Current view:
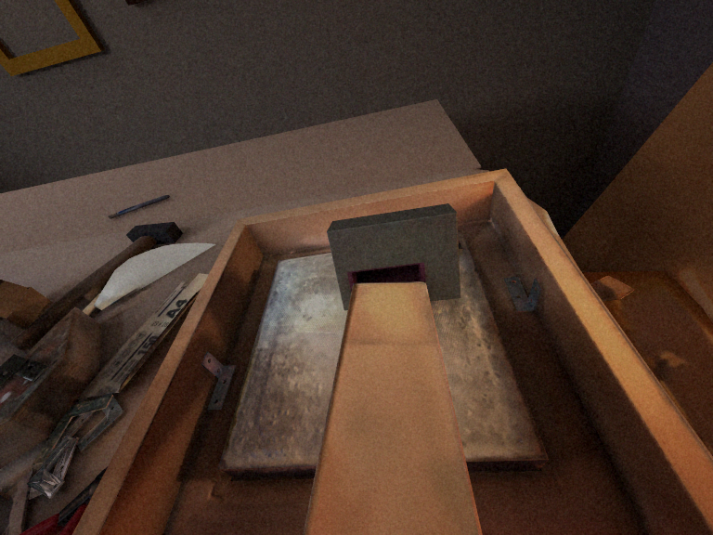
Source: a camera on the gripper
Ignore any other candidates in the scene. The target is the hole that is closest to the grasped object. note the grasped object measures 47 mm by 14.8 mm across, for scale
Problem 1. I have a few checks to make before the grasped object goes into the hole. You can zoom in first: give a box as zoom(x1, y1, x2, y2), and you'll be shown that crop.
zoom(180, 140, 540, 500)
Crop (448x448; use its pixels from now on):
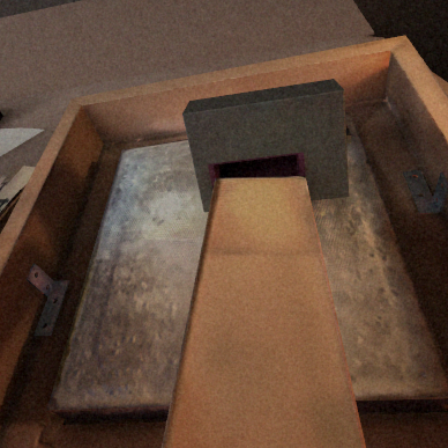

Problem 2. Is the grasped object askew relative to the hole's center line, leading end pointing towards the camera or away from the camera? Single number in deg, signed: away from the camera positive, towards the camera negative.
-1

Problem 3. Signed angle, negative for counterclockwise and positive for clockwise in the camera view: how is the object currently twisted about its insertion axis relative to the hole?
6°

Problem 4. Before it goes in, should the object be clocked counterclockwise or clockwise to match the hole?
counterclockwise

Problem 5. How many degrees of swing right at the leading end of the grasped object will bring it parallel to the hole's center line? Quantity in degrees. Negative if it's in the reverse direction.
0

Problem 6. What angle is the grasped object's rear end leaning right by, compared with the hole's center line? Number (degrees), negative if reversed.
0

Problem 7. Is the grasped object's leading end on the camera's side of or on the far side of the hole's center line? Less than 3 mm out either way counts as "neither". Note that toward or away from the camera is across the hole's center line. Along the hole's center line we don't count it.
neither

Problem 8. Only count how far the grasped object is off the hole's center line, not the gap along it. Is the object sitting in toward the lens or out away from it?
out
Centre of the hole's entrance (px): [256, 172]
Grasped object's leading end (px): [260, 188]
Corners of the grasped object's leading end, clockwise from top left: [215, 176], [305, 175], [304, 200], [217, 201]
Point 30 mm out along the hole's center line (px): [257, 198]
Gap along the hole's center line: 15.4 mm
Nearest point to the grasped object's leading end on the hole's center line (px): [257, 185]
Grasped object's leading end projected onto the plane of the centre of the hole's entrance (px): [259, 175]
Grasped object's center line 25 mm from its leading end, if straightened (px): [261, 213]
